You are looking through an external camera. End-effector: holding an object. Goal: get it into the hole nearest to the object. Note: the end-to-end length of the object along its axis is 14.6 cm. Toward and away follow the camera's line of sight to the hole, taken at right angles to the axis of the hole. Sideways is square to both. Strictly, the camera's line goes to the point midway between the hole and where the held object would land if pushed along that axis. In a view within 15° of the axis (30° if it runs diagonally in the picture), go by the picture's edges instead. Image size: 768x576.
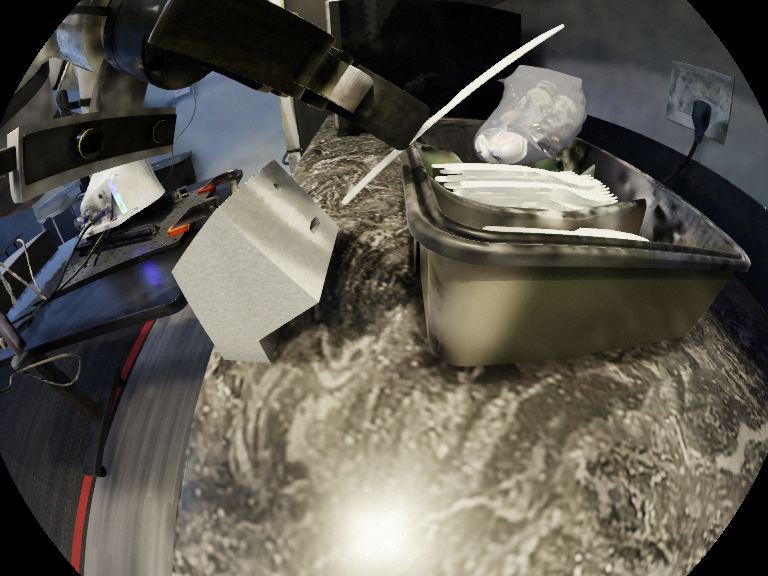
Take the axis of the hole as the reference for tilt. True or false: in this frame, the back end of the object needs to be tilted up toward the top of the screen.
False
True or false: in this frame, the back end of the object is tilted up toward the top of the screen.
True
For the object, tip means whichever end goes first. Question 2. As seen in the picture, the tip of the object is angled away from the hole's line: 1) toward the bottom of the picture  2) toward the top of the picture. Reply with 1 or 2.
1
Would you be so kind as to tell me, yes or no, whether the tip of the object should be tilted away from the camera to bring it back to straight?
Yes
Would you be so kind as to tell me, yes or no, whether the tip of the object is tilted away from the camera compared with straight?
No
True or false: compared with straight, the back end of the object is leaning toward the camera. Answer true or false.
false
